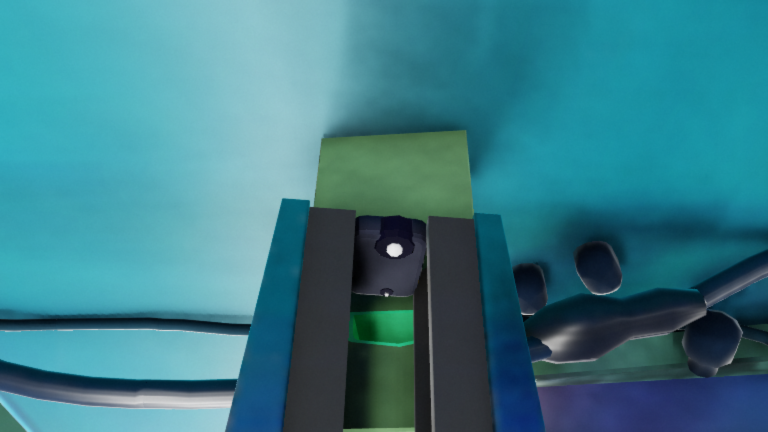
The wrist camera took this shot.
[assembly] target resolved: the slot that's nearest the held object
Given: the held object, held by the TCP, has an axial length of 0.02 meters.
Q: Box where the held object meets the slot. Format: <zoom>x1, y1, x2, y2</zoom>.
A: <zoom>270, 160, 480, 370</zoom>
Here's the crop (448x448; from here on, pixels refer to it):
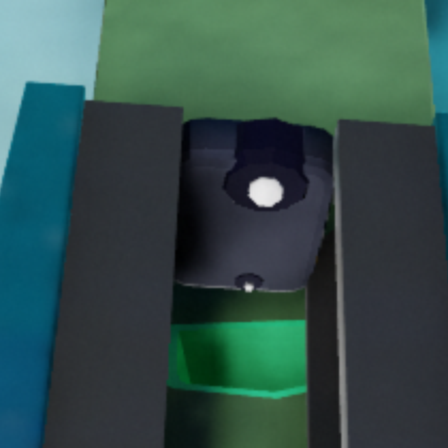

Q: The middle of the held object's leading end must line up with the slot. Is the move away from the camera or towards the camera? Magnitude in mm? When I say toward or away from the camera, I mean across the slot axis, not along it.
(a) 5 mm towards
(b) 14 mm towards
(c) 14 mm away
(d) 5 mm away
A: a

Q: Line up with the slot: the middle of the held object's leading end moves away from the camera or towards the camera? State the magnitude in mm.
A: 5 mm towards

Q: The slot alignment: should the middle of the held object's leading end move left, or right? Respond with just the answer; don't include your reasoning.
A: right

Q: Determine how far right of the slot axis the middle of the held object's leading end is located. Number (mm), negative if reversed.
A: -1

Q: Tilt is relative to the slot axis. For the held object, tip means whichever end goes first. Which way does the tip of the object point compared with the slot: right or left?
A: Left

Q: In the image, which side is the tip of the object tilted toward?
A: Left

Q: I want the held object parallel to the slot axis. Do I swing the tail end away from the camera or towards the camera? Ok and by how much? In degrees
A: 3 deg away

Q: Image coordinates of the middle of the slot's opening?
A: (261, 359)

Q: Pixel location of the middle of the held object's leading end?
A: (236, 275)

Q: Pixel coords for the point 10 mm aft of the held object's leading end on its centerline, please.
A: (247, 207)

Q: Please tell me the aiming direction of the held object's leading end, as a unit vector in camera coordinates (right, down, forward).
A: [-0.10, 0.63, 0.77]

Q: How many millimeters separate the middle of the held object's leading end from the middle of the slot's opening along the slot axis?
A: 5 mm

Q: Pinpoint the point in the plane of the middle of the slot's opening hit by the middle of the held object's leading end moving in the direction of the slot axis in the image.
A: (241, 310)

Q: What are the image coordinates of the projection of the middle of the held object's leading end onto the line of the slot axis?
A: (255, 325)
